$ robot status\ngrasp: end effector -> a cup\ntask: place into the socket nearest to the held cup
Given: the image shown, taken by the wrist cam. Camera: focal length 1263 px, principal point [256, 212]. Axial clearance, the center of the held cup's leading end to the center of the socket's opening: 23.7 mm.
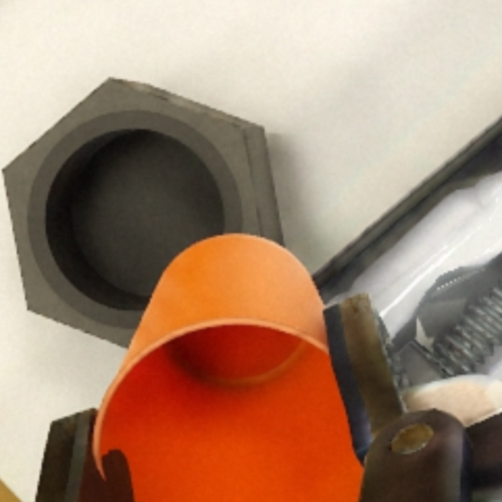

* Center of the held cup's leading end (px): [235, 310]
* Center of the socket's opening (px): [134, 220]
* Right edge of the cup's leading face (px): [319, 307]
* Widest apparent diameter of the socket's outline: 183 px
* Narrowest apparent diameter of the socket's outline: 178 px
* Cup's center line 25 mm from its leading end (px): [235, 370]
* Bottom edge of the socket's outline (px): [134, 311]
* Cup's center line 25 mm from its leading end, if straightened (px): [217, 333]
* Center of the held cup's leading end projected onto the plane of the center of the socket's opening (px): [249, 292]
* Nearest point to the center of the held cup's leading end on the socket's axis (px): [108, 230]
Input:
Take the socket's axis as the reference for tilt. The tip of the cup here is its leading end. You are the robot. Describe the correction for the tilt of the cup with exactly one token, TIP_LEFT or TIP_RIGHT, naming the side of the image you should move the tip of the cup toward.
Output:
TIP_RIGHT
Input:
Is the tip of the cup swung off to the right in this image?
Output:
No.
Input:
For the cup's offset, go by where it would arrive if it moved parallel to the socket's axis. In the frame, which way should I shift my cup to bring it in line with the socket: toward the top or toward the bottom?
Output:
top
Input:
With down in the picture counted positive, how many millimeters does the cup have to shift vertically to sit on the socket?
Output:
-14.2 mm
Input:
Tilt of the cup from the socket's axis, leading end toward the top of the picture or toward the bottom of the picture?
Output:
Up
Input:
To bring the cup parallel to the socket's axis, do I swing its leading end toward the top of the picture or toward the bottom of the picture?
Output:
Down
